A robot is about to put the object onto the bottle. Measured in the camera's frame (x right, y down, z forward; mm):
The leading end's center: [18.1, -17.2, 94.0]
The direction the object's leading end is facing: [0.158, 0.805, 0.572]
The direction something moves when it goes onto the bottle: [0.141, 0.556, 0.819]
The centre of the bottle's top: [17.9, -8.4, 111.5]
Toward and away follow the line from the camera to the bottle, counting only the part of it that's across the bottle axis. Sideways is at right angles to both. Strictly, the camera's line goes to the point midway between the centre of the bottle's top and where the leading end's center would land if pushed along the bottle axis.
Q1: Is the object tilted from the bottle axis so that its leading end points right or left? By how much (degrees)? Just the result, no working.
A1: right, 3 deg
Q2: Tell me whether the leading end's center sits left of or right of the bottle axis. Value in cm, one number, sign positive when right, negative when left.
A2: 0.3
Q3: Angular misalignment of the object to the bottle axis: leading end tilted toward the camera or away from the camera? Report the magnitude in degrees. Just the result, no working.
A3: toward, 20 deg
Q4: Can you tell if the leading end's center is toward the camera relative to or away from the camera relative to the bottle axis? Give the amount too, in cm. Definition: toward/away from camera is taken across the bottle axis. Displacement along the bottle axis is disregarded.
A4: toward, 0.2 cm
